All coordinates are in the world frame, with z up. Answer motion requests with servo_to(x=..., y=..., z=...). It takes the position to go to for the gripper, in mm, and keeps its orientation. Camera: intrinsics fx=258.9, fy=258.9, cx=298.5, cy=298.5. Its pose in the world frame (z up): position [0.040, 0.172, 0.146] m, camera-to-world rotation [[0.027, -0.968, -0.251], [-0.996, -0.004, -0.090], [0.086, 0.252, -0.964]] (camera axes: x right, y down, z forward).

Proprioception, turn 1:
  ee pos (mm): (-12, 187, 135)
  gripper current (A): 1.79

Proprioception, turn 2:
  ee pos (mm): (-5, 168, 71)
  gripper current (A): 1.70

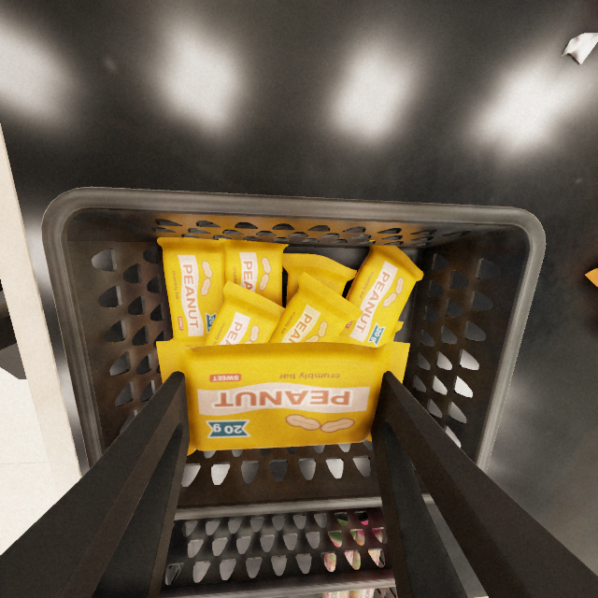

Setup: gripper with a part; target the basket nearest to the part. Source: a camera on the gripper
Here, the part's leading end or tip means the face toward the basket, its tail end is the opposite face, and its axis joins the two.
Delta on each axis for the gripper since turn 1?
(7, -19, -64)
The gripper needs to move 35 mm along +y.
servo_to(x=-5, y=203, z=71)
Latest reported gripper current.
1.70 A
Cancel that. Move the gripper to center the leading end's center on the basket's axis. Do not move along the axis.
servo_to(x=-21, y=156, z=71)
